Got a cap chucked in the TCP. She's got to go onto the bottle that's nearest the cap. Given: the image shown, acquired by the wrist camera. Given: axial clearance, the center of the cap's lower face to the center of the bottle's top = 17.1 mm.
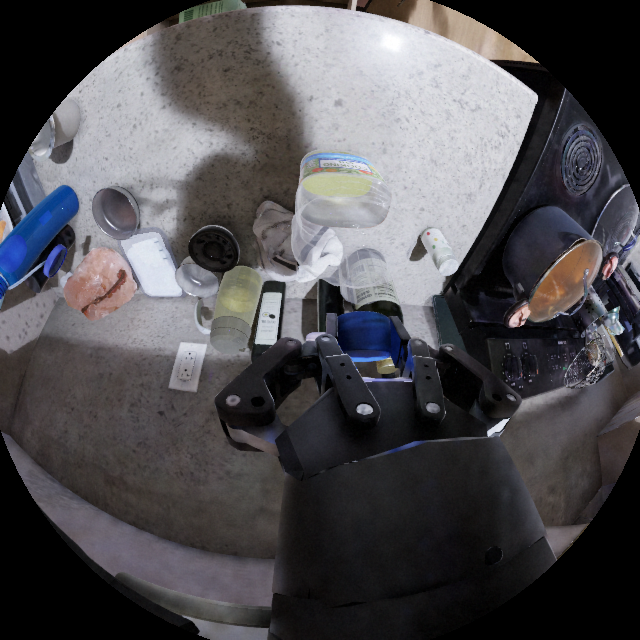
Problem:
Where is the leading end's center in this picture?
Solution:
[361, 321]
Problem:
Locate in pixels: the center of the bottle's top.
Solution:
[365, 289]
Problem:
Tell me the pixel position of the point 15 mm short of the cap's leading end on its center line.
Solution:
[361, 341]
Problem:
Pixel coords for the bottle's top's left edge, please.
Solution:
[340, 293]
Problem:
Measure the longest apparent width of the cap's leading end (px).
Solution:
57
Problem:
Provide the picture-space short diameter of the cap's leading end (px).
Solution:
20
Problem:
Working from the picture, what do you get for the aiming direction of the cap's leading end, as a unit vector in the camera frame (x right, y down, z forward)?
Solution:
[0.05, -0.93, 0.35]
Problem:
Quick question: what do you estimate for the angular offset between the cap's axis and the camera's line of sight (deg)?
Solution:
69.5
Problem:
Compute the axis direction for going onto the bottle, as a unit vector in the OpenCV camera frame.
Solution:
[-0.02, -0.81, 0.58]
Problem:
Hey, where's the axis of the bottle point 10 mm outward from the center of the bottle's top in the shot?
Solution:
[367, 299]
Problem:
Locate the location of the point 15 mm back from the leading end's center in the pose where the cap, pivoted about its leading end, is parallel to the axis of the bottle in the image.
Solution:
[363, 339]
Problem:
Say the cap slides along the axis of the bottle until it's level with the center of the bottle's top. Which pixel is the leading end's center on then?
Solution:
[358, 303]
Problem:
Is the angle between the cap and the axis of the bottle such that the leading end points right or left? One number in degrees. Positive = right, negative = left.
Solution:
+7.1
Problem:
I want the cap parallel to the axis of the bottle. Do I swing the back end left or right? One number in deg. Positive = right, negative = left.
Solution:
+7.1
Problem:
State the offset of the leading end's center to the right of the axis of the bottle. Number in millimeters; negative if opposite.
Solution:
-6.6
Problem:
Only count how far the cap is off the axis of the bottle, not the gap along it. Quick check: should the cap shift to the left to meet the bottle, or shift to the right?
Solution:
It should shift to the right.
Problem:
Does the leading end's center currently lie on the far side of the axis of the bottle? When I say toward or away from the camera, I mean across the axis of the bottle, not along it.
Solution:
Yes
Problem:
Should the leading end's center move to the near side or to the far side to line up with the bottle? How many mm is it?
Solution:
15.6 mm to the near side
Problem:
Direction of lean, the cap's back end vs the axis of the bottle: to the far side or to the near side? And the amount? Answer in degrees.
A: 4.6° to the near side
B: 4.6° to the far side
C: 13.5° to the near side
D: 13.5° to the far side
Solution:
D
